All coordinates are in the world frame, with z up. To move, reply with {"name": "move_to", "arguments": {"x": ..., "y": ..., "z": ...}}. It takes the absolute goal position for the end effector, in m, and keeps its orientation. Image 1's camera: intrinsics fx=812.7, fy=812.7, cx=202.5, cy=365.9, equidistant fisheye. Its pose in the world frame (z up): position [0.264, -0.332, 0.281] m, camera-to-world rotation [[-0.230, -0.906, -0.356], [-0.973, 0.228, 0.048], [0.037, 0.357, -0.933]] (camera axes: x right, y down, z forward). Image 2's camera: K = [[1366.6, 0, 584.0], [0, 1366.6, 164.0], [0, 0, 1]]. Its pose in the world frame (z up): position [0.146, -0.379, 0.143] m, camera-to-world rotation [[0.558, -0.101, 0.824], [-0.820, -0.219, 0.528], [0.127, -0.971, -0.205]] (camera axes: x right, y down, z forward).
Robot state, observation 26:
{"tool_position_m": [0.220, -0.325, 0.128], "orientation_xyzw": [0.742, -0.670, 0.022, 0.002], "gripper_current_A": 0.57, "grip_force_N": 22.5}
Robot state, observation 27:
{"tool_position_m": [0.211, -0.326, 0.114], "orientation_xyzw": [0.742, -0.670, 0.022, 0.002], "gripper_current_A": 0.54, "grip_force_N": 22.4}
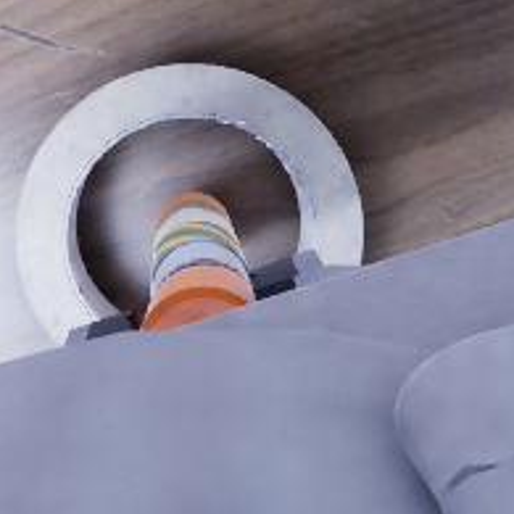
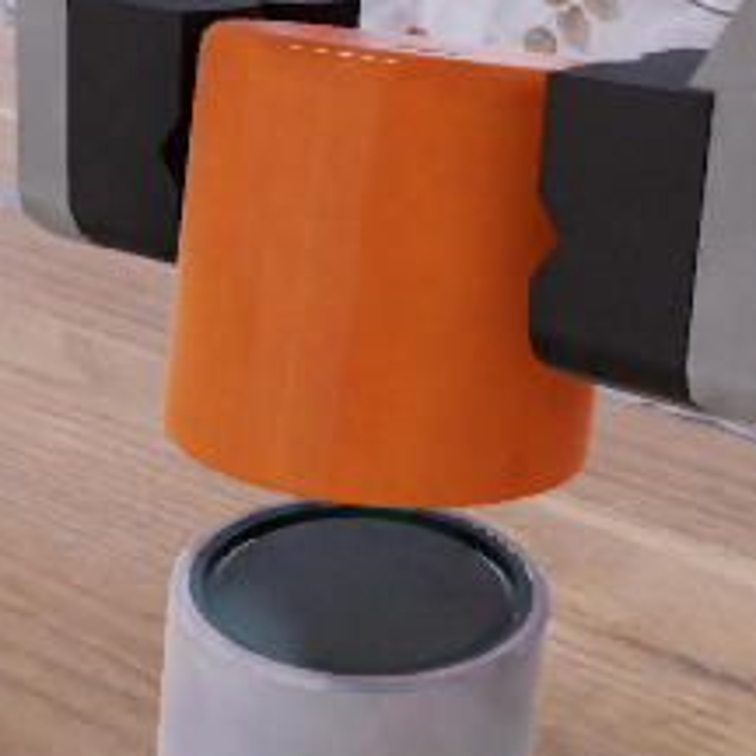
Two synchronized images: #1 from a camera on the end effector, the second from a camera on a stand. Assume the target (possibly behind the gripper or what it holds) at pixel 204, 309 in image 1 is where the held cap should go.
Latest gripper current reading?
0.54 A
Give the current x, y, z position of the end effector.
[0.211, -0.326, 0.114]
